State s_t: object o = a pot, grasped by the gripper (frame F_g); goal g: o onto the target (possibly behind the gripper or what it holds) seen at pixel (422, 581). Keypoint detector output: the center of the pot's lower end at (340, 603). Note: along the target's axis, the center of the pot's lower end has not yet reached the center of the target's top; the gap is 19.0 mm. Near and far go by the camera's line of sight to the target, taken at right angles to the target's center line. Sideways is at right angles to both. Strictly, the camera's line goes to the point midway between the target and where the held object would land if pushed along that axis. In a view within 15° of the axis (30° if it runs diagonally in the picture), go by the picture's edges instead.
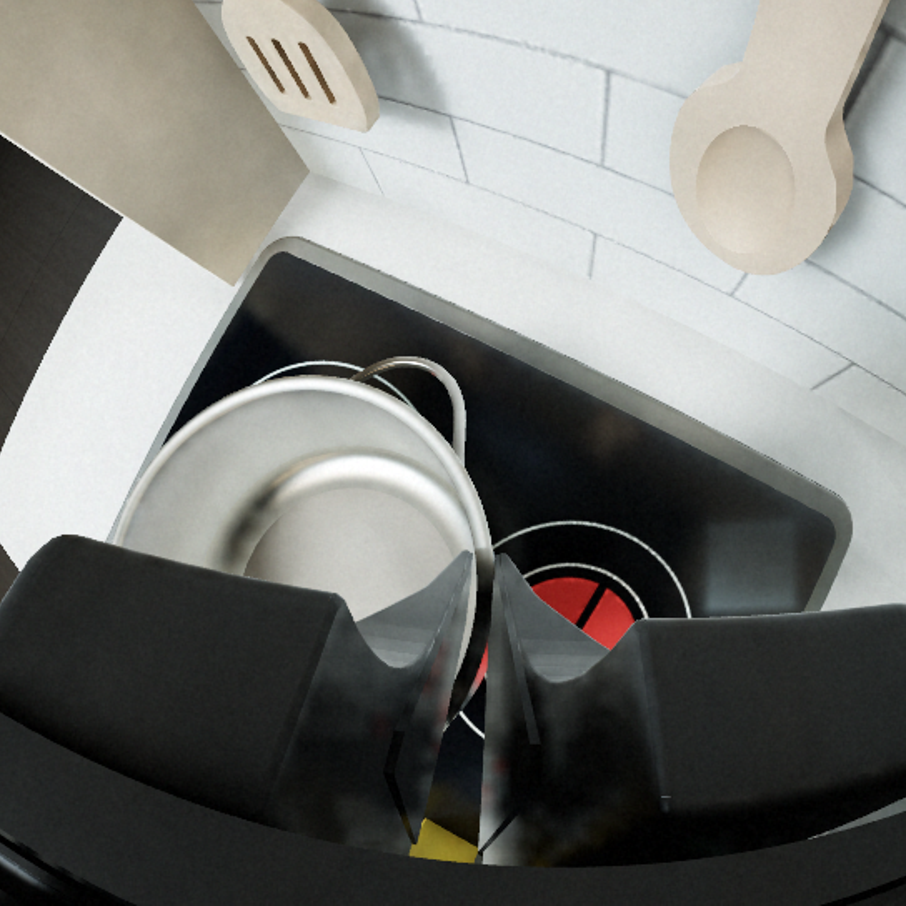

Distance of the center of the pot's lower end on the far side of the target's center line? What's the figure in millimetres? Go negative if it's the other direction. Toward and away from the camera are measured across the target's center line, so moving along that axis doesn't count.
25

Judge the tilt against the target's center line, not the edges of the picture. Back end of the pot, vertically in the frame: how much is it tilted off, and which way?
14°, up

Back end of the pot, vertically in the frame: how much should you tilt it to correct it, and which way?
14°, down
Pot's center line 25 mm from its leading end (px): (306, 593)
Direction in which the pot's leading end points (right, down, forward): [0.29, 0.48, 0.83]
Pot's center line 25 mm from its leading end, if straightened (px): (309, 613)
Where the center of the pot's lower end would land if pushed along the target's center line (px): (359, 596)
